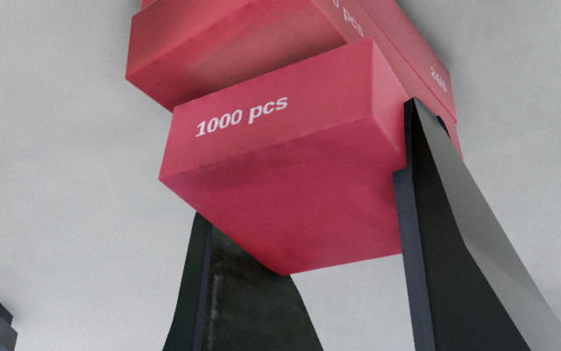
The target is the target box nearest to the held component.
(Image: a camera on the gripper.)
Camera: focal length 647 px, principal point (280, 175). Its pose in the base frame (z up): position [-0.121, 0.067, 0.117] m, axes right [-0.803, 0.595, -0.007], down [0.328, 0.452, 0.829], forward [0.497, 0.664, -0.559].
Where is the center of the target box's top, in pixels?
(312, 133)

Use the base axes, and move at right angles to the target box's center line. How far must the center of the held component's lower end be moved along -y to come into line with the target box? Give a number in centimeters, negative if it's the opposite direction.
-0.7

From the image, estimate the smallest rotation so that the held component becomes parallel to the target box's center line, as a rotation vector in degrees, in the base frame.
[-3, -3, 0]

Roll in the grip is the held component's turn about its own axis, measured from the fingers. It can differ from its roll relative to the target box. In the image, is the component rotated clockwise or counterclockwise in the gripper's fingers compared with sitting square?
clockwise

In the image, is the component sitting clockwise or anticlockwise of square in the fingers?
clockwise

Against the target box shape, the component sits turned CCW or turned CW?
CW

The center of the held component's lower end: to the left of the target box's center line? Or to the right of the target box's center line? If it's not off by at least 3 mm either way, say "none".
none

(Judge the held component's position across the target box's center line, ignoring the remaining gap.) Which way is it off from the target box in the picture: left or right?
Right

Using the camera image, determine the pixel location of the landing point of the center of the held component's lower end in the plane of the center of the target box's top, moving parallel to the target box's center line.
(318, 106)

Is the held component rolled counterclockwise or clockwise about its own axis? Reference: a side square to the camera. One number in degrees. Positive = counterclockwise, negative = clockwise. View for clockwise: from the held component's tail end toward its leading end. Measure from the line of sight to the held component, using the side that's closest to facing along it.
30.2

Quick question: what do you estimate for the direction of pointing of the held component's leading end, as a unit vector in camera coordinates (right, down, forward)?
[0.09, -0.82, 0.56]

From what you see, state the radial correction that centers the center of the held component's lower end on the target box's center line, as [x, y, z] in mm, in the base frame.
[5.7, 6.6, 0.0]

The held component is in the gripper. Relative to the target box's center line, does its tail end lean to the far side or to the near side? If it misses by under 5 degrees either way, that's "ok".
ok

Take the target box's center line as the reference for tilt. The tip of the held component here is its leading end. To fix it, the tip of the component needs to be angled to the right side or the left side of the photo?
It needs to be angled to the left side.

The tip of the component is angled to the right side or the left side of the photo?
It is angled to the right side.

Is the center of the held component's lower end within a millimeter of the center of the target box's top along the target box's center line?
No

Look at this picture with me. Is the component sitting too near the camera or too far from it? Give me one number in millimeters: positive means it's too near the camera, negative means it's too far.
+9 mm

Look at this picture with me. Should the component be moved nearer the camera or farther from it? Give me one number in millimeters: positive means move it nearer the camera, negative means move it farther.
-9 mm

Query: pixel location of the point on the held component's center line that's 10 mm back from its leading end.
(316, 182)

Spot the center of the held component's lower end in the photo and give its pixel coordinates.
(319, 139)

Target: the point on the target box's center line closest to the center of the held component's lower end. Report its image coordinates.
(313, 165)
